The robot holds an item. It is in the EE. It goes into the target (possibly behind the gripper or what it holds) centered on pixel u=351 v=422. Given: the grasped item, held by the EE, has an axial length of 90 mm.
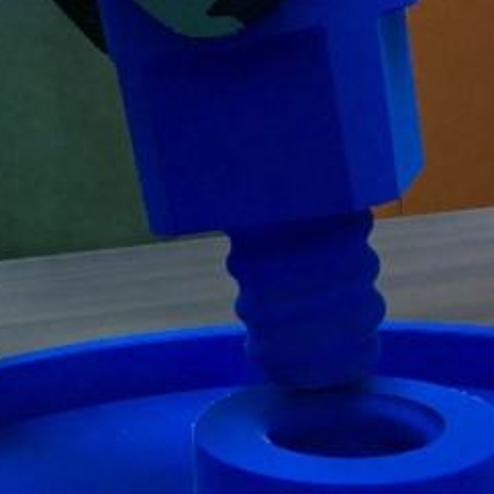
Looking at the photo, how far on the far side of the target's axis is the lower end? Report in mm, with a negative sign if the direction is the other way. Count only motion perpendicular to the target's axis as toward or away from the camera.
16.5
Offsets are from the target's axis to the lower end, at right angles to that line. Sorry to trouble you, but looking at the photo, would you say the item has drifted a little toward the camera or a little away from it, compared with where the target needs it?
away
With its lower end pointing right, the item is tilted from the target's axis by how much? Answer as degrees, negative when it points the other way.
9
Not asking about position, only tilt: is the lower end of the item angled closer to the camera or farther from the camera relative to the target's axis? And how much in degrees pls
closer, 1 degree
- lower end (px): [323, 371]
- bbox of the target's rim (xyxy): [257, 392, 445, 457]
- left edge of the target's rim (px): [257, 422]
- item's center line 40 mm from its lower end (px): [277, 99]
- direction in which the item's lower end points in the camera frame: [0.18, 0.92, 0.33]
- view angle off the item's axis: 74 degrees
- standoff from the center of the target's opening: 2.1 mm
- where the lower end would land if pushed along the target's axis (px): [323, 384]
